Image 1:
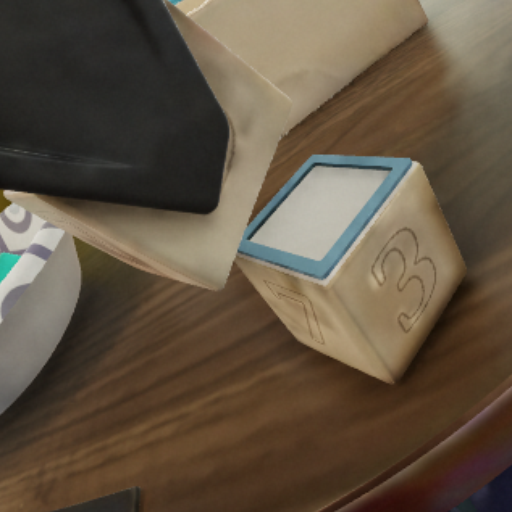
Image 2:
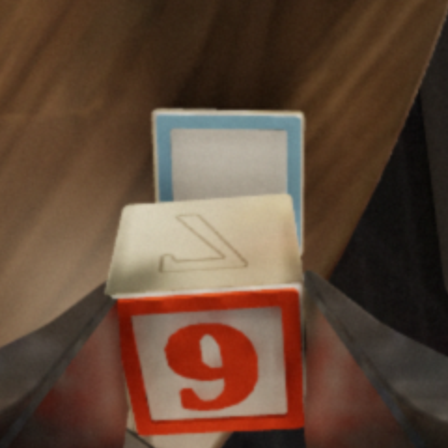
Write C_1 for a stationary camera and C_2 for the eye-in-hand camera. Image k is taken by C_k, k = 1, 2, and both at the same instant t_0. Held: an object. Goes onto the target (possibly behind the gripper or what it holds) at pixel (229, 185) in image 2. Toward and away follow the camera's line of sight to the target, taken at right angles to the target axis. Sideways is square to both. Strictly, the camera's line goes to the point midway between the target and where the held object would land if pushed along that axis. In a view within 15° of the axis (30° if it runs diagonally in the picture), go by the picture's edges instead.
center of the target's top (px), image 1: (315, 204)
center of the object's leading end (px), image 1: (210, 193)
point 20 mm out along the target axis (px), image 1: (254, 116)
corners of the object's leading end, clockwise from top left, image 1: (202, 125), (298, 99), (224, 294), (141, 271)
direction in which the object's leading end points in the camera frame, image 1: [0.65, 0.42, 0.64]
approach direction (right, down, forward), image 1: [0.47, 0.72, 0.51]
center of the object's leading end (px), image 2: (214, 267)
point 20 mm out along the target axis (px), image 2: (231, 201)
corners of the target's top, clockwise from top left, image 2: (155, 114), (305, 113), (300, 254), (158, 254)
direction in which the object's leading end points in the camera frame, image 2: [0.03, -0.61, 0.79]
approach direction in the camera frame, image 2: [0.02, -0.28, 0.96]
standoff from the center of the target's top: 14.7 mm
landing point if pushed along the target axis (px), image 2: (214, 250)
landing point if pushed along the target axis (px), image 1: (260, 255)
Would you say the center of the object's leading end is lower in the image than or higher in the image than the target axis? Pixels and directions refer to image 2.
lower
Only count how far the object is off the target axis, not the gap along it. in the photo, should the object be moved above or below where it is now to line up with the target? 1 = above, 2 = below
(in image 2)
1
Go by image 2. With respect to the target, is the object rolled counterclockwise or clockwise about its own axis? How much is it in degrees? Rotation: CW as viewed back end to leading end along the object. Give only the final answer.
counterclockwise, 5°
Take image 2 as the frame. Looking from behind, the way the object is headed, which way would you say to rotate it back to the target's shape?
Clockwise.
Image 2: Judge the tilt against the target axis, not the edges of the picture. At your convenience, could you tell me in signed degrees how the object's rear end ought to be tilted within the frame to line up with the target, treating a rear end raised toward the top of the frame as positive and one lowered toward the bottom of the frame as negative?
+21°
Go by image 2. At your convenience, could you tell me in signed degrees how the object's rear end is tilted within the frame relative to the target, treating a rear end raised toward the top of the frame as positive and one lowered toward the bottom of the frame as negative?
-21°
